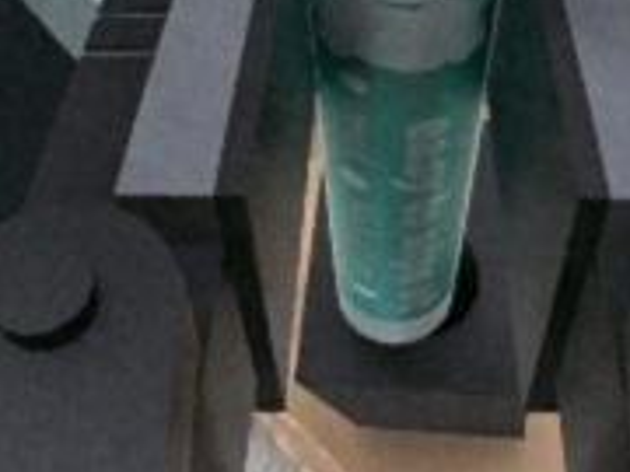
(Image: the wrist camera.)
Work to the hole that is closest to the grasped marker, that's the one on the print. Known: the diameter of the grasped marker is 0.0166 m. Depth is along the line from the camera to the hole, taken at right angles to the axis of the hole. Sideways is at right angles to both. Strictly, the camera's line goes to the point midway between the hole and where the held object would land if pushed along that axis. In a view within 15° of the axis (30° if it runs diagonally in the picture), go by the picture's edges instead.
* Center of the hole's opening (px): (421,280)
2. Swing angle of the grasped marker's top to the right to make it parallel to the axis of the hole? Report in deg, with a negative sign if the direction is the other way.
-10
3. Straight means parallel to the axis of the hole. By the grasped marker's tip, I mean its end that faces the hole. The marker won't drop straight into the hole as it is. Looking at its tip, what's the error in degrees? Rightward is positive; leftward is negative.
-10°
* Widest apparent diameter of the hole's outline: 119 px
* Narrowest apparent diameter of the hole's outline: 112 px
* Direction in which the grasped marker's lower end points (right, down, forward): [0.00, 0.41, 0.91]
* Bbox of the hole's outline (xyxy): [362, 224, 480, 338]
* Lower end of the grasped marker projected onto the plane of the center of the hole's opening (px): (399,299)
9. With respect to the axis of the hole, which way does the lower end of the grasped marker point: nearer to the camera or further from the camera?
Nearer
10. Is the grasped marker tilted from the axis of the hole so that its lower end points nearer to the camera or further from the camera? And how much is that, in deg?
Nearer, 2°
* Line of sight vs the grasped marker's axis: 22°
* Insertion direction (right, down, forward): [0.15, 0.31, 0.94]
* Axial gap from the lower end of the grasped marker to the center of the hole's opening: 4.9 mm
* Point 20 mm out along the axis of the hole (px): (403,236)
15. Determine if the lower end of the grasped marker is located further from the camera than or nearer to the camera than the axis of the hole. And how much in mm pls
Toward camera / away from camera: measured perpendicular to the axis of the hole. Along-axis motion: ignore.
Nearer, 1.4 mm
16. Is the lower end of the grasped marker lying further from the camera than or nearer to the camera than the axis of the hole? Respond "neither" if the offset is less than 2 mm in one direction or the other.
neither
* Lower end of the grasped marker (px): (395,291)
